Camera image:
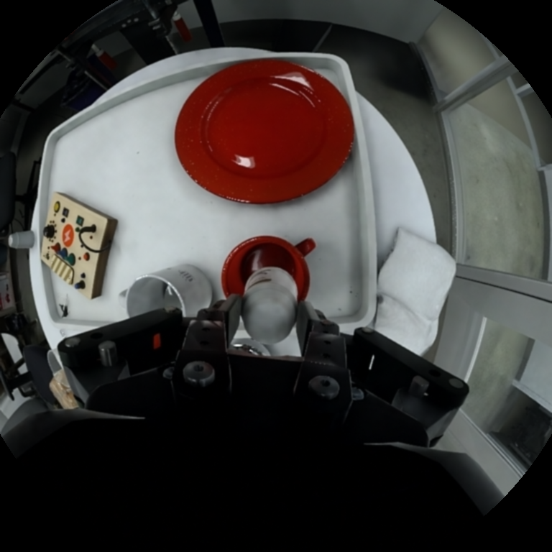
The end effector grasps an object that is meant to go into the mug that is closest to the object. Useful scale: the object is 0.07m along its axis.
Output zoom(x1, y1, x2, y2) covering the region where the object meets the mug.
zoom(160, 200, 330, 370)
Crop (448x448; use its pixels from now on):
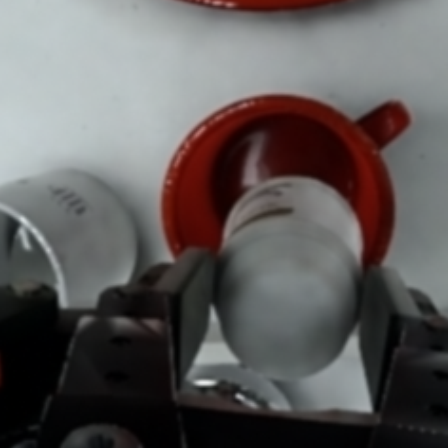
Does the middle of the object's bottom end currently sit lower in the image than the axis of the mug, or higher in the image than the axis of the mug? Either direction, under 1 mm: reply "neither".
lower
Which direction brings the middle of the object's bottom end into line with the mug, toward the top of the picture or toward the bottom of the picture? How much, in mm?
4 mm up
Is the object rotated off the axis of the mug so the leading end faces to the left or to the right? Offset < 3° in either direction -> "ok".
ok
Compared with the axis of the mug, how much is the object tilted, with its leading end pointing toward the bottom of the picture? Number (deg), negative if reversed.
-2
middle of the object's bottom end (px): (292, 243)
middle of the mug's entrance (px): (276, 214)
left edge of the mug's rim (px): (170, 214)
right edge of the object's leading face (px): (361, 243)
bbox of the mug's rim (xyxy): [172, 108, 382, 315]
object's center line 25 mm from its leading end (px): (290, 266)
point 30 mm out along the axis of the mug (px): (272, 230)
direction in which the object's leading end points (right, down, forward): [0.00, -0.18, 0.98]
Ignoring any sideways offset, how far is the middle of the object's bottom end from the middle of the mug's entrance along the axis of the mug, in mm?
Unclear when looking along the axis: about 24 to 48 mm. A look from the side would help.
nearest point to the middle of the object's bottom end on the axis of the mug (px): (272, 231)
